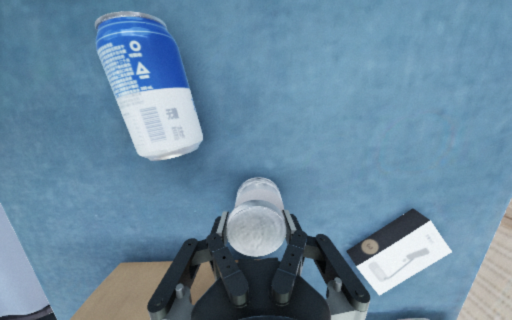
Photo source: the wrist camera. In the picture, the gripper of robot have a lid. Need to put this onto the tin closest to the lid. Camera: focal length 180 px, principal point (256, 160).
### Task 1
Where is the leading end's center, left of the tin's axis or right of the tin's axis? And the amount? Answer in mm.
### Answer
4.0 mm left

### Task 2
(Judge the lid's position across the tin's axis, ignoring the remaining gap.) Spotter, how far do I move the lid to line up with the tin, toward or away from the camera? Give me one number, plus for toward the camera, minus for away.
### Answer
+3.7 mm

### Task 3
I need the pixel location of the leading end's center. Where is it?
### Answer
(256, 225)

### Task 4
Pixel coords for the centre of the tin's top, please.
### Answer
(259, 211)

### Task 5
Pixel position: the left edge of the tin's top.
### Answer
(234, 212)

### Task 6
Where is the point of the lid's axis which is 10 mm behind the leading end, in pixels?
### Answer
(256, 231)

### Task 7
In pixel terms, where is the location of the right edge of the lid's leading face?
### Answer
(284, 223)

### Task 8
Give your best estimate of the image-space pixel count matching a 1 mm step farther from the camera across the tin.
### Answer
0.7

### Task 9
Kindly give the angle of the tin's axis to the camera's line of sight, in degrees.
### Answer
33

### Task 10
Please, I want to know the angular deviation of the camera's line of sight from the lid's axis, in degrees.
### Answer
37

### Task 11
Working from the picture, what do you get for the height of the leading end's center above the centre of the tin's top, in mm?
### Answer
19.3

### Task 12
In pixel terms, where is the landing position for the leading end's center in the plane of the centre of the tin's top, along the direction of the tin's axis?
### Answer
(255, 214)

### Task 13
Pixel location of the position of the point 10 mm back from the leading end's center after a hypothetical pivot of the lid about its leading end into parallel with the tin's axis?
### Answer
(256, 231)
